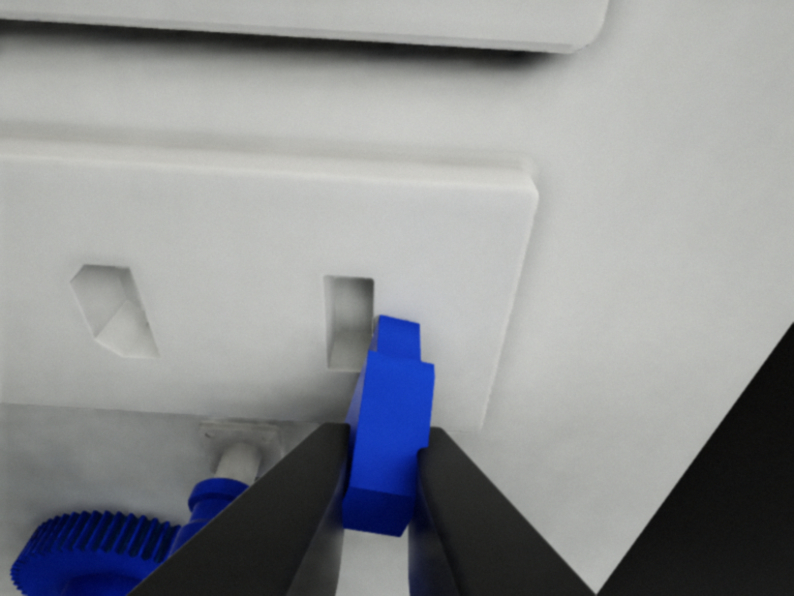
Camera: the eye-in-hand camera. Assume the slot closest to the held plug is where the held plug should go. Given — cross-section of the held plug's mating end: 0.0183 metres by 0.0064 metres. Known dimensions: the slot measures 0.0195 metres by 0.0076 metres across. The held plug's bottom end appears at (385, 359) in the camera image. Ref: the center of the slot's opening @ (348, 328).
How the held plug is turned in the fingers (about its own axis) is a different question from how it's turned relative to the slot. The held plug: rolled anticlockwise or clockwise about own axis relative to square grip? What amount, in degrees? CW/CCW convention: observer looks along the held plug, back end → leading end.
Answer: 12° clockwise
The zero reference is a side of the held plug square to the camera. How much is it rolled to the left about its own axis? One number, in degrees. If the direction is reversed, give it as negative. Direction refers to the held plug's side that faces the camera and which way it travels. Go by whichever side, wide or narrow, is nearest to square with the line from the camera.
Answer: -12
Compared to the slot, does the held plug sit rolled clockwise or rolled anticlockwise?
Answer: clockwise
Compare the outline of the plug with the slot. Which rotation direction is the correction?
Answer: Counterclockwise
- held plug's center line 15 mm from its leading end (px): (380, 436)
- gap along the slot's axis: 0.5 mm
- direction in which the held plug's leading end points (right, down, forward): [0.02, -0.61, 0.80]
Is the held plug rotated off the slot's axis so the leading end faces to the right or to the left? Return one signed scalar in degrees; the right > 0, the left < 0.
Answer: -1
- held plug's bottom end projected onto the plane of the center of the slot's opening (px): (385, 357)
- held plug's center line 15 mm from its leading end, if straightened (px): (378, 435)
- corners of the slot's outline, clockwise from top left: (322, 275), (374, 279), (371, 373), (327, 370)
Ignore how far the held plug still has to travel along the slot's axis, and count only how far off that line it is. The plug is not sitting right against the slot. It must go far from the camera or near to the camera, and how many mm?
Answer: Near to the camera, by 5.4 mm.
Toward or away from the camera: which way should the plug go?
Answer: Toward the camera
